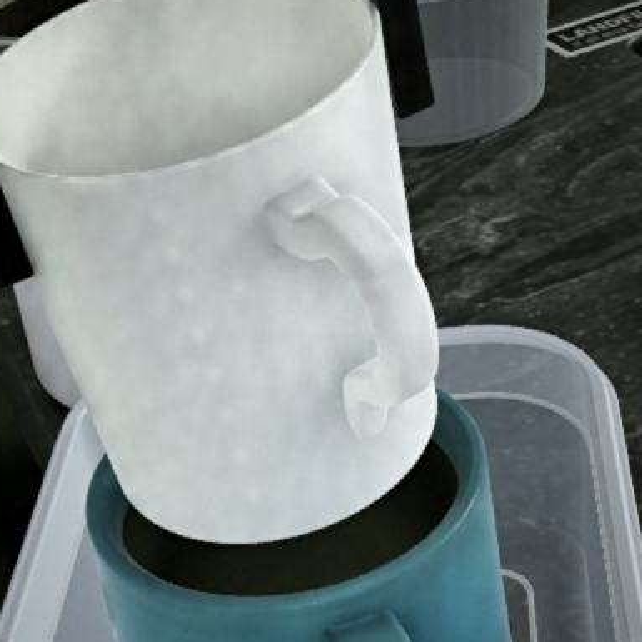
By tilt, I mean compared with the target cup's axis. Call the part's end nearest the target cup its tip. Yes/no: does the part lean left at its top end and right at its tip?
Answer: yes
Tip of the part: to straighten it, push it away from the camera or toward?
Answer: Toward
